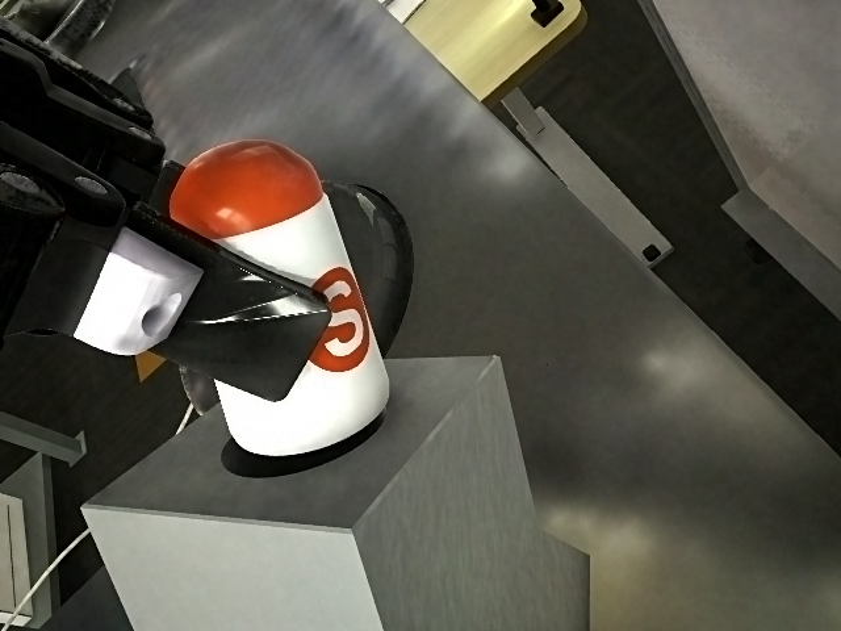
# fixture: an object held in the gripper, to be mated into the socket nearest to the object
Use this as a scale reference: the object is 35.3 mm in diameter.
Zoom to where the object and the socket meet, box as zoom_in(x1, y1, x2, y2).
zoom_in(100, 70, 600, 570)
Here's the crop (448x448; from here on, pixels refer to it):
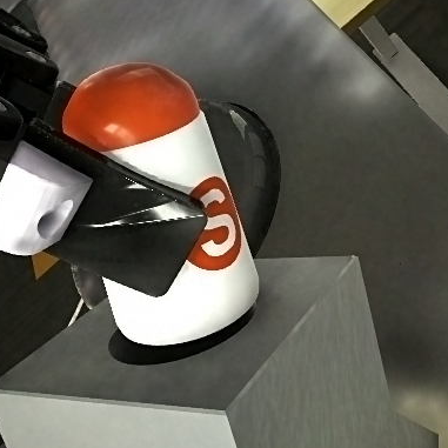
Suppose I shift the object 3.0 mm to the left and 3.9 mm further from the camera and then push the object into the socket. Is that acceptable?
Not yet. That move goes the wrong way. Tilt the object's tail end 5° further from the camera, pivoting on its leading end. Shift the object 3.0 mm to the left and 3.9 mm nearer to the camera. Then slide it straight in.
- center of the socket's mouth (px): [182, 322]
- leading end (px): [189, 304]
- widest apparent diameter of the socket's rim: 155 px
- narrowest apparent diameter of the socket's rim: 62 px
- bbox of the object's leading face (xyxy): [119, 267, 259, 347]
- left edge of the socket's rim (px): [108, 348]
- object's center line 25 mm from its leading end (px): [160, 211]
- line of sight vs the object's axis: 62°
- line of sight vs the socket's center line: 66°
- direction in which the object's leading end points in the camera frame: [0.21, 0.89, 0.40]
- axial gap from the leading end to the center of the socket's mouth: 2.4 mm
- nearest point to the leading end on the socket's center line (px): [179, 314]
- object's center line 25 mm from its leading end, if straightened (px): [159, 208]
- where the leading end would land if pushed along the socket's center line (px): [192, 312]
